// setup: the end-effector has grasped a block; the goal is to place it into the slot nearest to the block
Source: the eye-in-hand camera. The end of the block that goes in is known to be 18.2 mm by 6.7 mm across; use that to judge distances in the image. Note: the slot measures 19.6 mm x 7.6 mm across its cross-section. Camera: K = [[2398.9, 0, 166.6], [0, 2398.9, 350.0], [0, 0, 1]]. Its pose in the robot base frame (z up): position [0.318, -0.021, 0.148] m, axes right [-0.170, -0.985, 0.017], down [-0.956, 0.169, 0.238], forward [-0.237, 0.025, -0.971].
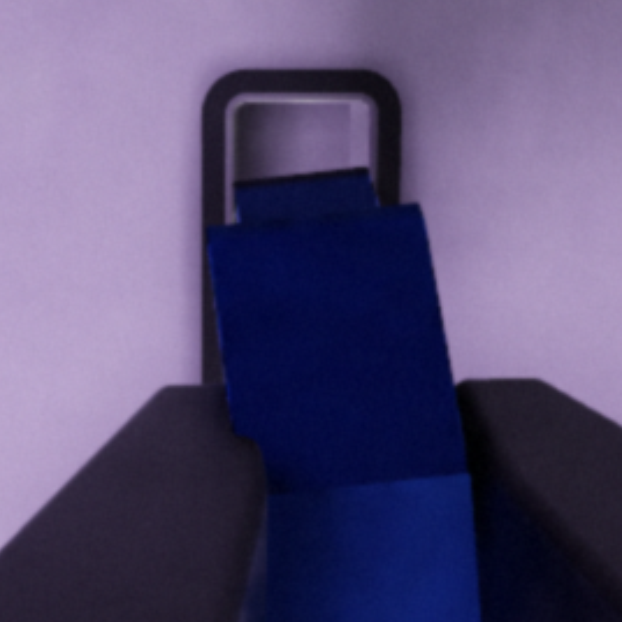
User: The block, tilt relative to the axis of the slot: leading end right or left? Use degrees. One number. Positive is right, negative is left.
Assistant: 0

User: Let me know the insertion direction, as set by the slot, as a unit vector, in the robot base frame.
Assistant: [0.00, 0.00, -1.00]

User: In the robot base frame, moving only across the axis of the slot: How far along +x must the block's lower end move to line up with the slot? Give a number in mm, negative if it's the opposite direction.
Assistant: 0.3

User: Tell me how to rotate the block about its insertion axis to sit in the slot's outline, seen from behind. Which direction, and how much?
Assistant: Clockwise, 7 degrees

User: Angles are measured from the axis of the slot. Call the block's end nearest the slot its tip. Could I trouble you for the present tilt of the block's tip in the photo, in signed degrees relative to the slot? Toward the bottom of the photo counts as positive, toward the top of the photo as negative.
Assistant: -10°

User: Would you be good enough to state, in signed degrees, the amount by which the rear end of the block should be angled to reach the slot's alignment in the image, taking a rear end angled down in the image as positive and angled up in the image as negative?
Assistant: -10°

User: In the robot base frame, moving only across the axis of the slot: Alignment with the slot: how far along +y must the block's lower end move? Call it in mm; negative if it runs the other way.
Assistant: -0.3

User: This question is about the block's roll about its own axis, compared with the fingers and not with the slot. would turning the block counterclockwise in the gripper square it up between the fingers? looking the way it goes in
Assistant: no

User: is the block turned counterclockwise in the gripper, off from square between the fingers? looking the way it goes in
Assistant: yes

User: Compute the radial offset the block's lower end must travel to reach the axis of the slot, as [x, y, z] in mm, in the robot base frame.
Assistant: [0.3, -0.3, 0.0]

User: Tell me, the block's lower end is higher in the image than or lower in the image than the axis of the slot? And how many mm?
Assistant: 0.4 mm lower

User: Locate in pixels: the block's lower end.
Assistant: (316, 342)

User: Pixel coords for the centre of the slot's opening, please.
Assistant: (300, 272)

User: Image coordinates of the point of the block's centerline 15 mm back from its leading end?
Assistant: (342, 475)

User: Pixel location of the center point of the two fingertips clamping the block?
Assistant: (322, 492)

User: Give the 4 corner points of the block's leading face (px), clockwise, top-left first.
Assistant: (232, 181), (368, 166), (396, 495), (268, 509)

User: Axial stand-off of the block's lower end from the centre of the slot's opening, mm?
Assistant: Hard to tell when looking along the axis: roughly 9 to 24 mm. A look from the side would help.

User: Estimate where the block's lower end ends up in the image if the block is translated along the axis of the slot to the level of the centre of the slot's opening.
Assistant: (295, 279)

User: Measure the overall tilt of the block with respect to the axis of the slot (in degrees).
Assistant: 10
